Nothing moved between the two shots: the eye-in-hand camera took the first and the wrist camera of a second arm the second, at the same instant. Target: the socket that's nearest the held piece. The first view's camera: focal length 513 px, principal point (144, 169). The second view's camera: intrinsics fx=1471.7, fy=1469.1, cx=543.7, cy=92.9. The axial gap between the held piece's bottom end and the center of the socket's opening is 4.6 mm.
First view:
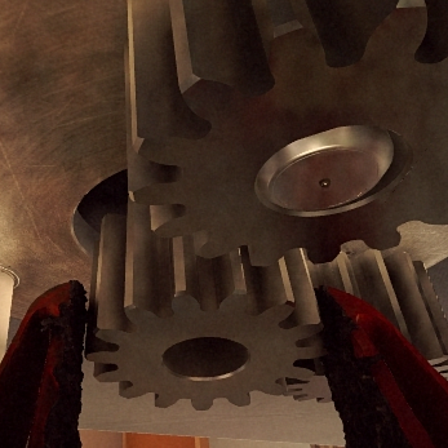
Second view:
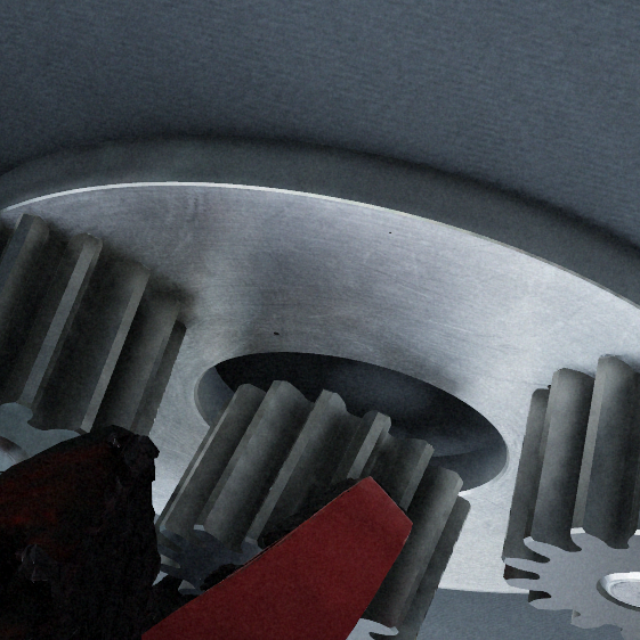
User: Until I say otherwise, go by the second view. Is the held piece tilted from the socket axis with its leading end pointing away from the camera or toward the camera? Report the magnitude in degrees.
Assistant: Away, 1.1 deg
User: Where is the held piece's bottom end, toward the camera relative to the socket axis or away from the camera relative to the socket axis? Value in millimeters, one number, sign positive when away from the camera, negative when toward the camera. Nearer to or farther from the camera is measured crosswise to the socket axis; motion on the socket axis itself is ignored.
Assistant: 0
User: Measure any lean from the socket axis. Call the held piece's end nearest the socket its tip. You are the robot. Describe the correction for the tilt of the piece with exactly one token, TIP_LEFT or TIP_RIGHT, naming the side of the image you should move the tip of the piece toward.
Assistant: TIP_LEFT
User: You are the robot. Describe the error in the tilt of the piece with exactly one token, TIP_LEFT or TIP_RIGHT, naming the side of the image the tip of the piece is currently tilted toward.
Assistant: TIP_RIGHT
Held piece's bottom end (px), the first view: (195, 247)
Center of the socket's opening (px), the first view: (190, 227)
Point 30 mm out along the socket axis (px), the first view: (206, 371)
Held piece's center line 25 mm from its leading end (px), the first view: (205, 359)
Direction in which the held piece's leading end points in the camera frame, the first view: [0.00, -0.68, 0.74]
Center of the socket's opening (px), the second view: (351, 431)
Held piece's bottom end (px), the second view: (347, 458)
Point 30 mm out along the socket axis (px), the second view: (301, 617)
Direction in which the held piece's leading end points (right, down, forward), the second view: [0.34, -0.71, 0.62]
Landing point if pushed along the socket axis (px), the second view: (354, 431)
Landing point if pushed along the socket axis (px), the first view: (192, 228)
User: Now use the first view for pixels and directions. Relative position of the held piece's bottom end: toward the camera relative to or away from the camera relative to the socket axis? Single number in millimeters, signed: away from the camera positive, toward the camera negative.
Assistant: 0
